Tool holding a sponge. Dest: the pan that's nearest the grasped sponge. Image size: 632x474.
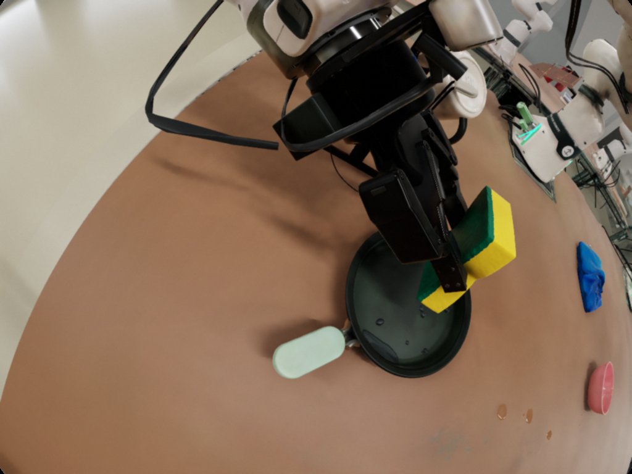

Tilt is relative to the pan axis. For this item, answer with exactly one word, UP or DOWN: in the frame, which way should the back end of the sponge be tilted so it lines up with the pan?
DOWN
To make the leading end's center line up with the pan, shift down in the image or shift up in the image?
down
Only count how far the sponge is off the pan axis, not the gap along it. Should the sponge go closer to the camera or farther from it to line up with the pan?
Closer
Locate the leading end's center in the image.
(433,277)
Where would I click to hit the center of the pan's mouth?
(418,298)
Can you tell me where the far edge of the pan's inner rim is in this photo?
(464,281)
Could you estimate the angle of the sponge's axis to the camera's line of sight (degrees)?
47
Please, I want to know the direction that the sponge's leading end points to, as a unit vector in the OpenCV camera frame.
[-0.24, 0.58, 0.78]
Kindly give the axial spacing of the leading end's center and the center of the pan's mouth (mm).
19
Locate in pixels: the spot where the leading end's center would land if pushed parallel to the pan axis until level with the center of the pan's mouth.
(422,282)
